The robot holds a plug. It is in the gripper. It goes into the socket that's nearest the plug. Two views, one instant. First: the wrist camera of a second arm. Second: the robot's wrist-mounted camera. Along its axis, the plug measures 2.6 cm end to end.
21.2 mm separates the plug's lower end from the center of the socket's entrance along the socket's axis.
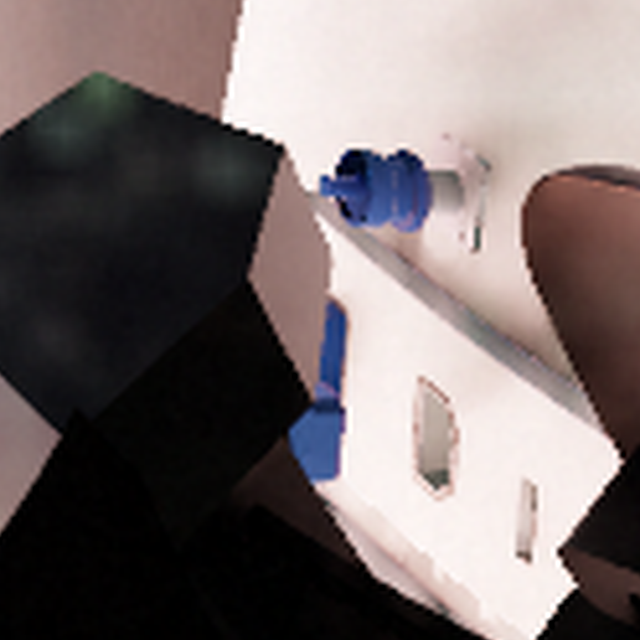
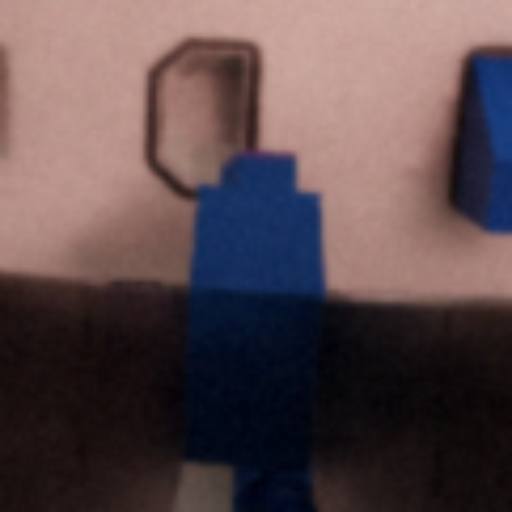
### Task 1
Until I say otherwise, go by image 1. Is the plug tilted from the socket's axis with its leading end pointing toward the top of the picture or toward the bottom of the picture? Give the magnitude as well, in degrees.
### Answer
Down, 4 degrees
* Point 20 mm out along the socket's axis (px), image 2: [197, 201]
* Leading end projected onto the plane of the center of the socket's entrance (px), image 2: [252, 127]
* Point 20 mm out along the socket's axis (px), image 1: [355, 455]
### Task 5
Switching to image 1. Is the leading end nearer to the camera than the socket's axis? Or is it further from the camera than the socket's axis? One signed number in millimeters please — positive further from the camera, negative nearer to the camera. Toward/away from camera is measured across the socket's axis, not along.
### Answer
5.0
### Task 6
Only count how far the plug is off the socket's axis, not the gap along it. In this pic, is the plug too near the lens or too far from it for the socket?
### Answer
Too far
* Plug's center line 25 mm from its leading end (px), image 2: [251, 373]
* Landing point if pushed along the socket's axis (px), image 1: [415, 424]
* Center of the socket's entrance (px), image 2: [201, 121]
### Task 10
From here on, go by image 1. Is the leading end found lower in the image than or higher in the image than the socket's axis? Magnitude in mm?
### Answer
Higher, 3.9 mm
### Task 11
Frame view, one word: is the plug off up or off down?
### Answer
up
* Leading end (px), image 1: [331, 435]
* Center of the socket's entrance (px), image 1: [434, 443]
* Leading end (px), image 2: [255, 214]
